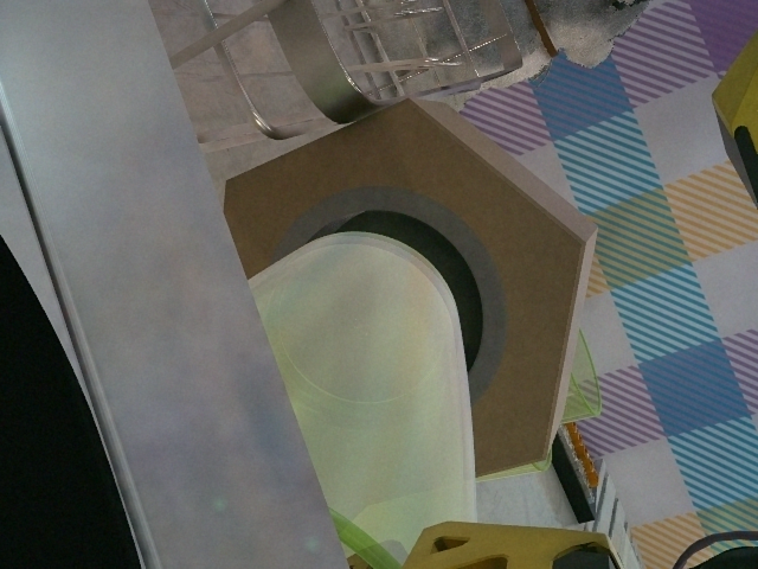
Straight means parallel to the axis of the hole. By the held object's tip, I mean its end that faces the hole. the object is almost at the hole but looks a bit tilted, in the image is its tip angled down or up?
its tip is angled up.
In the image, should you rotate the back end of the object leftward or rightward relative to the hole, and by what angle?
Leftward, 9°
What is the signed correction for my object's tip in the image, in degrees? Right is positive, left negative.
9°
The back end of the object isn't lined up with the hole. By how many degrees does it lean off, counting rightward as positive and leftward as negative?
+9°
